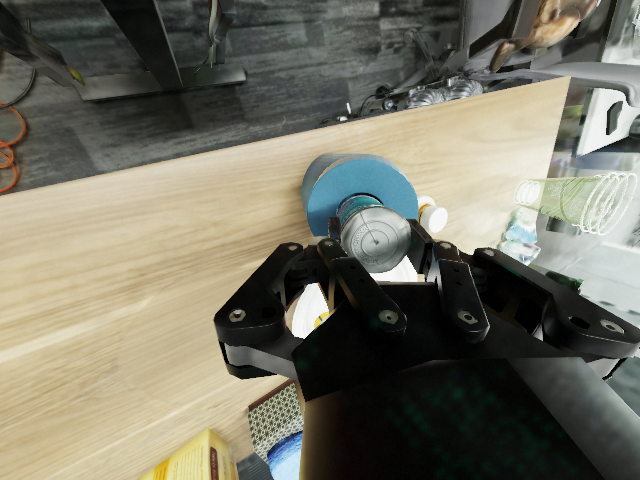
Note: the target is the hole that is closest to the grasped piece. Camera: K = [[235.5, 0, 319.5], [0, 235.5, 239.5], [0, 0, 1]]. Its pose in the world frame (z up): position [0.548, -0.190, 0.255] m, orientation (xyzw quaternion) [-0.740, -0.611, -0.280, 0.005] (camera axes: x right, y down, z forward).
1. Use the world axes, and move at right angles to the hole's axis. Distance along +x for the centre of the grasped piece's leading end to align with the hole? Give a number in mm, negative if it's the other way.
0.8

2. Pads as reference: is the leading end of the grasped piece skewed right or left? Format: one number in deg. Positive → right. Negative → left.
-0.2

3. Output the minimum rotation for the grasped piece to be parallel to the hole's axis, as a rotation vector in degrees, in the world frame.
[8, 10, 6]

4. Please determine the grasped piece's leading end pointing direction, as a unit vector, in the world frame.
[0.12, 0.43, -0.90]

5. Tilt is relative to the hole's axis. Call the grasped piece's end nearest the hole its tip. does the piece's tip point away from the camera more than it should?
yes

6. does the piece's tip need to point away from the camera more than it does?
no

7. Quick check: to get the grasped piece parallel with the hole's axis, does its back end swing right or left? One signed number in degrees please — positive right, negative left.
-8.0

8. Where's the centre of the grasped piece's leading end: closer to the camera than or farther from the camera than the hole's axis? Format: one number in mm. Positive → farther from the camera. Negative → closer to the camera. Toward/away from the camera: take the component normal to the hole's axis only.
-0.8

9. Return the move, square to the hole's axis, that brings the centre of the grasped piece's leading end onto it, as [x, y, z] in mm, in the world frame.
[0.8, 0.0, -0.1]

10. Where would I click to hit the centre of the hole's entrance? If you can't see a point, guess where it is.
(360,216)

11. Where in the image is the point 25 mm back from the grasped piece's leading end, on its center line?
(365,227)

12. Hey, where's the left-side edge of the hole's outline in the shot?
(335,217)

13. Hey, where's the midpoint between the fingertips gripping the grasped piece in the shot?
(369,228)

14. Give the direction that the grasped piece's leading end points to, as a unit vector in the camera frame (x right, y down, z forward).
[0.02, -0.30, 0.95]

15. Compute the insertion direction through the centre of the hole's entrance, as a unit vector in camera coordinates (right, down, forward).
[0.14, -0.50, 0.86]

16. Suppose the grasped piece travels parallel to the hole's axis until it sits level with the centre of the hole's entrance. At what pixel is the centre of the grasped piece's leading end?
(360,215)

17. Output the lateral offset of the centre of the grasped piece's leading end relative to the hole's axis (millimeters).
0.8
